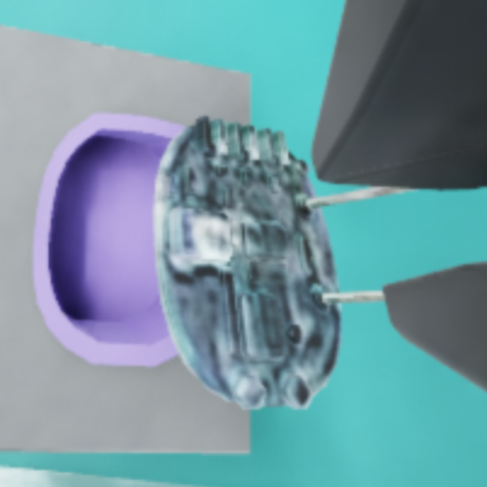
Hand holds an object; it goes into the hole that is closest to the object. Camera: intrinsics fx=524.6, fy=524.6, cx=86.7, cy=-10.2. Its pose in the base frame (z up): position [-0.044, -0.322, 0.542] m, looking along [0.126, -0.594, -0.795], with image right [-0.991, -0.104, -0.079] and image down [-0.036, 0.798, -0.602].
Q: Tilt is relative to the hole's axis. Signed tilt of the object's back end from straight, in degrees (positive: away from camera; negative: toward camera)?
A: +7°
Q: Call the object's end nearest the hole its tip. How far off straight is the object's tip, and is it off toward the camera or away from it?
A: 7°, toward the camera
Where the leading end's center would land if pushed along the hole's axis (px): [134, 222]
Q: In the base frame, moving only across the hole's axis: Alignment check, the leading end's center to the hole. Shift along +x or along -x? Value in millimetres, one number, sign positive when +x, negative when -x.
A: 0.1
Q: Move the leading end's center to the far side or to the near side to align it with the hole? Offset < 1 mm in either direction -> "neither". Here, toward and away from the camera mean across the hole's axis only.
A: neither
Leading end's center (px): [245, 246]
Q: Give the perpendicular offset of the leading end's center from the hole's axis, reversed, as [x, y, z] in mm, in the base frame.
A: [0.1, 0.8, -0.2]
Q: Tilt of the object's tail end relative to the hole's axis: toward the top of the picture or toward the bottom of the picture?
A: Up
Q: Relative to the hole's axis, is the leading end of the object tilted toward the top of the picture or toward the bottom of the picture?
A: Down
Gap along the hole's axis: 29.3 mm
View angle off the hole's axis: 22°
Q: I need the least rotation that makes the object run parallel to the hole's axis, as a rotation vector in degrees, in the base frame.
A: [-11, 7, -7]
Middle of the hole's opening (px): [133, 228]
